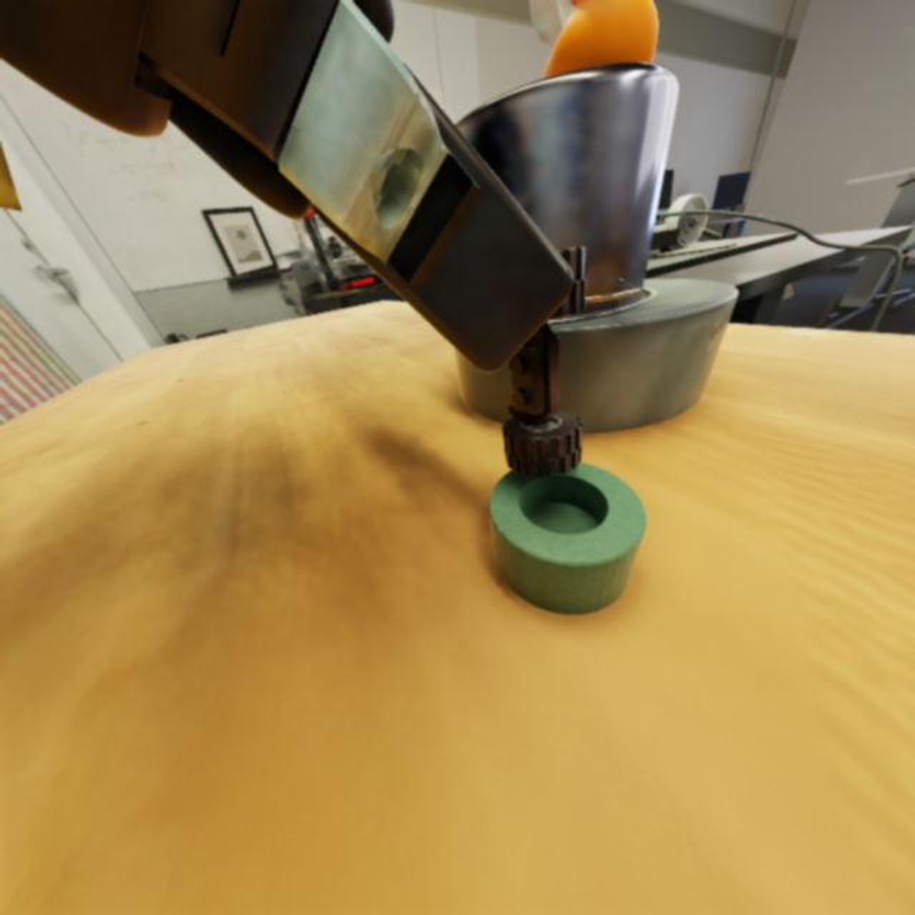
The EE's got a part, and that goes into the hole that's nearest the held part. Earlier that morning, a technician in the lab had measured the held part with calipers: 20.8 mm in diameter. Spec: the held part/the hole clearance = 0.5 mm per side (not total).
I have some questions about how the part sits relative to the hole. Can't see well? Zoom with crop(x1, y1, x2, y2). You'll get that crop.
crop(410, 230, 760, 580)
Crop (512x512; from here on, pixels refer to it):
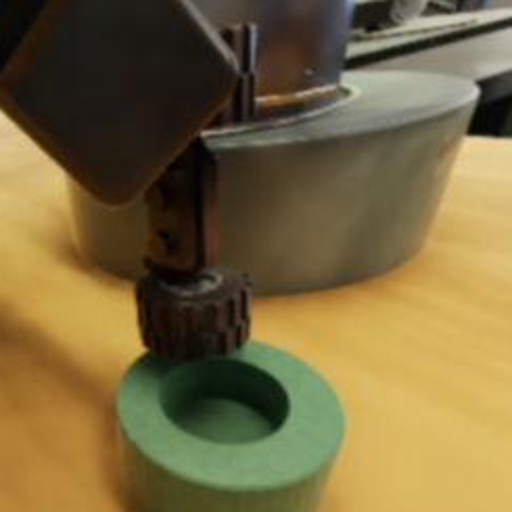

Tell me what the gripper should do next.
Swing the part's tail end 4 deg right and 4 deg closer to the camera, pivoting on its bottom. Shift the part 0.006 m right and 0.012 m closer to the camera. Then slide it straight in.
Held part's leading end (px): (193, 334)
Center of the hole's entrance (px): (221, 395)
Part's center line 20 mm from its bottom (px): (188, 235)
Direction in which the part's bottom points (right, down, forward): [0.18, 0.86, 0.48]
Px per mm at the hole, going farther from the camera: 3.9
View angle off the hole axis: 47 deg
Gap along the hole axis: 0.004 m
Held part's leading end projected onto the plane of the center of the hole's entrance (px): (192, 352)
